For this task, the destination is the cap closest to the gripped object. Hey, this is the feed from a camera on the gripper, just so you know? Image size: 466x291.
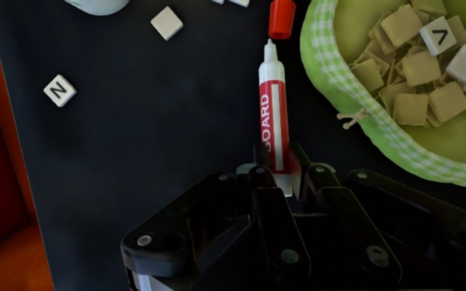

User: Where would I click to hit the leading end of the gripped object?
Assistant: (269, 39)
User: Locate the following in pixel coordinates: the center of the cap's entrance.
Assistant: (279, 35)
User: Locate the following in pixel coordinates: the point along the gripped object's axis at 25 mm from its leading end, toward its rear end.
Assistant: (271, 69)
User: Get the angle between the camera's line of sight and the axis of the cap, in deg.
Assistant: 69
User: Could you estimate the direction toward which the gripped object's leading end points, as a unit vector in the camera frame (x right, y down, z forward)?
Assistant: [-0.01, -0.97, 0.24]
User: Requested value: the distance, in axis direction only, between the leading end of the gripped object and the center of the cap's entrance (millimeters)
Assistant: 4.5
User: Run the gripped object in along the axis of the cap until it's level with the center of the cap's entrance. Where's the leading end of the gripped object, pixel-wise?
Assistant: (270, 32)
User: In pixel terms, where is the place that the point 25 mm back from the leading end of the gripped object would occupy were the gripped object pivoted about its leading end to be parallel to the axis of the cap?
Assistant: (265, 73)
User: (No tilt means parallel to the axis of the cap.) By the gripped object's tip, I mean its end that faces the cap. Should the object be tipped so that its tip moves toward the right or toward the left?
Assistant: Its tip should move toward the right.
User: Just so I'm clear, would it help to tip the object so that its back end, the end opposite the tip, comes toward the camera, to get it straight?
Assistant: No
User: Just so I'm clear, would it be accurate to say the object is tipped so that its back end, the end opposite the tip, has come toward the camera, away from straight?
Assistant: Yes
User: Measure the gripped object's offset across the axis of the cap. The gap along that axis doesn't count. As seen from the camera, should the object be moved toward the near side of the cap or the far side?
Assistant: far
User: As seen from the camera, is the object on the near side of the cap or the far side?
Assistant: near
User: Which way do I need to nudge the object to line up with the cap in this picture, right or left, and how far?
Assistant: Right, 6.9 mm
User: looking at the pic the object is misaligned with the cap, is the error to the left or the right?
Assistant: to the left
